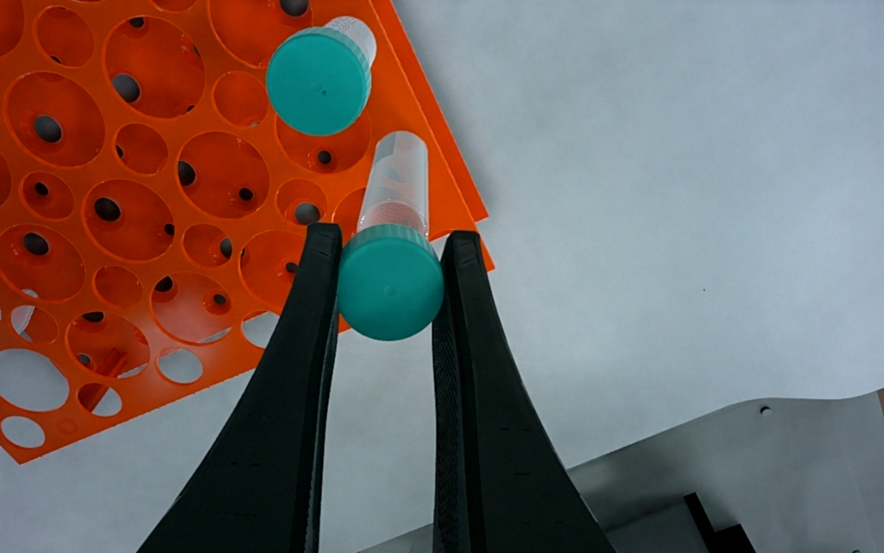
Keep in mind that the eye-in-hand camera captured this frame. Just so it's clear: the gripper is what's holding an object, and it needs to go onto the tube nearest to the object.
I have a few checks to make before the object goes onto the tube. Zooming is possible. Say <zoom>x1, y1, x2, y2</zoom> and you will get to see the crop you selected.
<zoom>340, 140, 560, 360</zoom>
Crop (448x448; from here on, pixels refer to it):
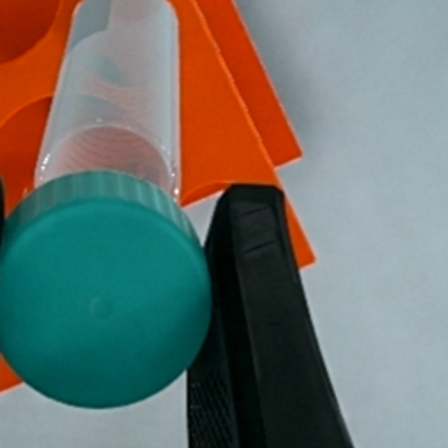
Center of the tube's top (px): (107, 186)
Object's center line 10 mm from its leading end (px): (100, 306)
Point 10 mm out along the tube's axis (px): (102, 222)
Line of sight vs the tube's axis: 23 degrees
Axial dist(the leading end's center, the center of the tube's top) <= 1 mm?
No
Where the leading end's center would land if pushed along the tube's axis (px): (108, 189)
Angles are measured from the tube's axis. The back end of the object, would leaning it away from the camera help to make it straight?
Yes
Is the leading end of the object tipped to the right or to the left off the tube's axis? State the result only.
Left
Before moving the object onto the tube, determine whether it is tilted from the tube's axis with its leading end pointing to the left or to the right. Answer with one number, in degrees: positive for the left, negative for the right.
4
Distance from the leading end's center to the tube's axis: 0.04 cm
